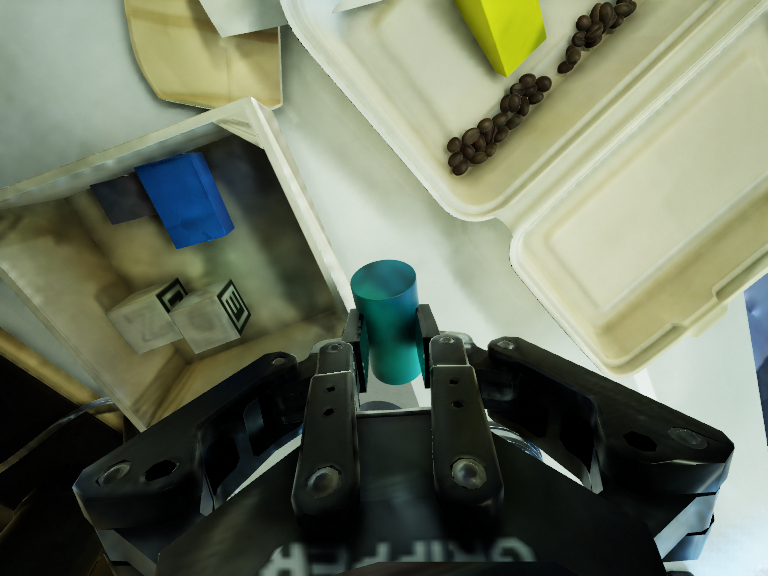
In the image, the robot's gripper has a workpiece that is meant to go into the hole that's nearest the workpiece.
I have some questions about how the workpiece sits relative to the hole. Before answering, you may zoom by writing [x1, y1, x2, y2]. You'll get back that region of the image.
[250, 220, 560, 530]
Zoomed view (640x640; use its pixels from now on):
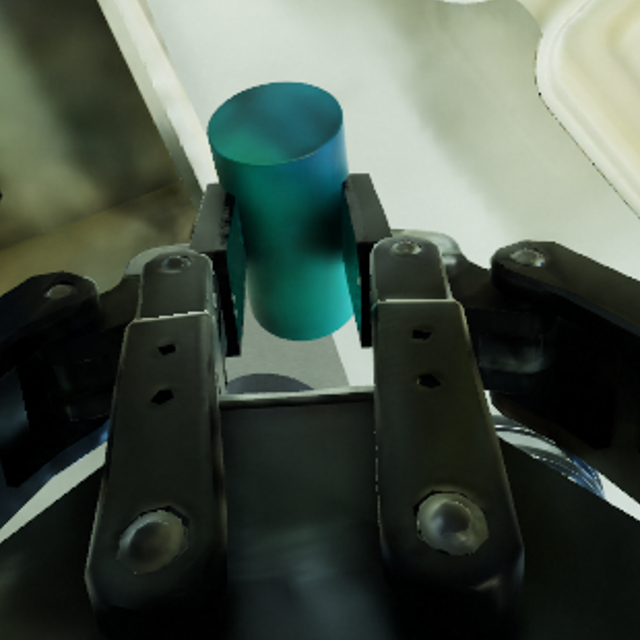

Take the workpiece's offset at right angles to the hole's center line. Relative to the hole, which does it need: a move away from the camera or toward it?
toward

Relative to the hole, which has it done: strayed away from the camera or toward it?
away
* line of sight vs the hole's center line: 47.9°

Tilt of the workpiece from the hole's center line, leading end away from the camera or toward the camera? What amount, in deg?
away, 19.8°

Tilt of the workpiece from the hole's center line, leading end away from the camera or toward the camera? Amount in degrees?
away, 19.8°
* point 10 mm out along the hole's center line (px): (277,387)
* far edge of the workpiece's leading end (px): (307,253)
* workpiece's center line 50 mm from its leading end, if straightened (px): (335,118)
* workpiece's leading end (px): (304,295)
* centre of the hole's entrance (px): (272,416)
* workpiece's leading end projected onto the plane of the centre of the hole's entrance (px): (285,404)
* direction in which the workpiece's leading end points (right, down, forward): [0.14, 0.78, 0.62]
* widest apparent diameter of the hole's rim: 128 px
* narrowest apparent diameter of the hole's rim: 92 px
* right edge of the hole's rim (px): (335,428)
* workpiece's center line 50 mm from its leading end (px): (278,150)
